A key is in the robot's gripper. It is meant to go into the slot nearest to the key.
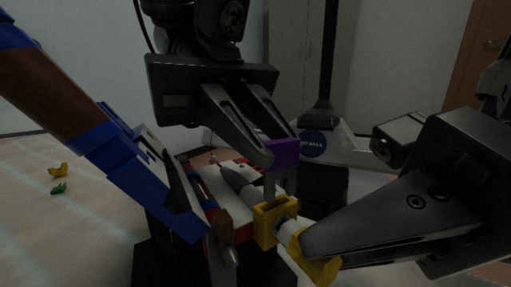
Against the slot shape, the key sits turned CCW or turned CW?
CW
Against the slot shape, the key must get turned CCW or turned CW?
CCW
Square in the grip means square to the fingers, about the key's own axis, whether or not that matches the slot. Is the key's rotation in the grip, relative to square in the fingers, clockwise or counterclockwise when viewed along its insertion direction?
Clockwise
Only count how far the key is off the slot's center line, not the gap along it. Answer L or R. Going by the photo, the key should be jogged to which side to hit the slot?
L
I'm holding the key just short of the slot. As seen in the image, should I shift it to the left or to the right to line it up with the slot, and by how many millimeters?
To the left, 3.3 mm
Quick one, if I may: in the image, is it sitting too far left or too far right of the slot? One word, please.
right
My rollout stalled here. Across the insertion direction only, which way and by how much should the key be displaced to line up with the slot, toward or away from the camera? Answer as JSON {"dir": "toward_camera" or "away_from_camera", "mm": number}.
{"dir": "away_from_camera", "mm": 6.6}
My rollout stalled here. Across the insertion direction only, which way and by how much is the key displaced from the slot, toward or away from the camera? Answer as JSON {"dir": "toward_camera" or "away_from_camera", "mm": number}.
{"dir": "toward_camera", "mm": 6.6}
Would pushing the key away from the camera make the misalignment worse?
No
